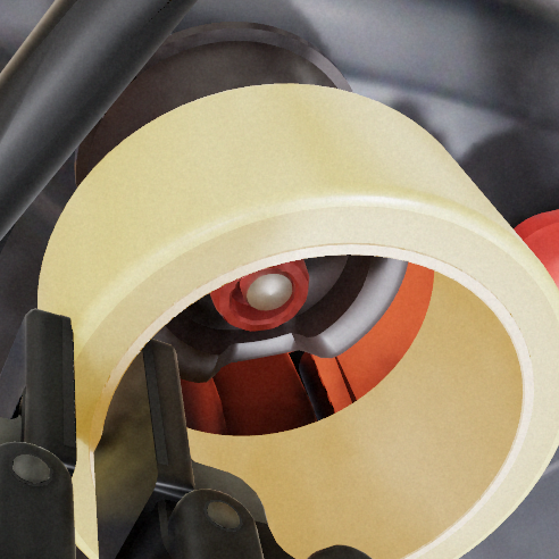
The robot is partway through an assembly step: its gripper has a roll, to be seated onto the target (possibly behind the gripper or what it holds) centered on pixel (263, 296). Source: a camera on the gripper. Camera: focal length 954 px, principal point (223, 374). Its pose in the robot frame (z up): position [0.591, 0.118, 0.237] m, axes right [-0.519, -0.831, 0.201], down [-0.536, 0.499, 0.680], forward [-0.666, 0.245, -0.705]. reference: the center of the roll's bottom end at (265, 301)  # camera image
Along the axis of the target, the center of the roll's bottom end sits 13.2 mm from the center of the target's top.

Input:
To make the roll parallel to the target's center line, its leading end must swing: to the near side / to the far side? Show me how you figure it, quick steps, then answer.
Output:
If it were straight, the roll would be seen about 42° from end-on
It's seen about 34° from end-on
Its back end leans 42 - 34 = 8° to the near side, so its leading end points to the far side
Final answer: Near side
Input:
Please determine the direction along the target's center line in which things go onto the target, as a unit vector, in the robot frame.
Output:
[0.00, 0.00, -1.00]
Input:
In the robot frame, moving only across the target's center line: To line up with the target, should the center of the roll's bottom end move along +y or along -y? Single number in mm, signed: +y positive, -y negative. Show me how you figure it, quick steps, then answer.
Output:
Move right ≈ -0.1 mm, along [-0.26, -0.97, 0.00]
Move to the far side ≈ 10.2 mm, along [-0.97, 0.26, 0.00]
y: -0.1 × -0.97 + 10.2 × 0.26 = 2.7 mm
Final answer: +2.7
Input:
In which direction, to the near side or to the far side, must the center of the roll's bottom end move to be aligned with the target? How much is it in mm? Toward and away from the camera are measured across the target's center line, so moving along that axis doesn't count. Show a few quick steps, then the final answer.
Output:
Leading end at (265, 301), target at (263, 296)
Gap along the axis ≈ 13.2 mm
Pushed straight on, it lands at (252, 265)
Its miss has a component of 33.5 px to the near side
Scale that way ≈ 3.27 px/mm
Offset = 33.5 / 3.27 = 10.2 mm
Final answer: 10.2 mm to the far side
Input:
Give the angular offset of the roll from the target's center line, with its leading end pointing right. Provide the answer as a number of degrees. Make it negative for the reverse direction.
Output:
0
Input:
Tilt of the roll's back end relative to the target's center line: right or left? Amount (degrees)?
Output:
0°
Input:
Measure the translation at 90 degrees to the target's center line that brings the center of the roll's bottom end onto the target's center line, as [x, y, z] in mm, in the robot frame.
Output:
[-9.9, 2.7, 0.0]
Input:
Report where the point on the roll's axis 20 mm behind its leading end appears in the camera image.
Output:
(283, 352)
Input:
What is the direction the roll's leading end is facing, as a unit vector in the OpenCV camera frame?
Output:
[-0.15, -0.59, 0.80]
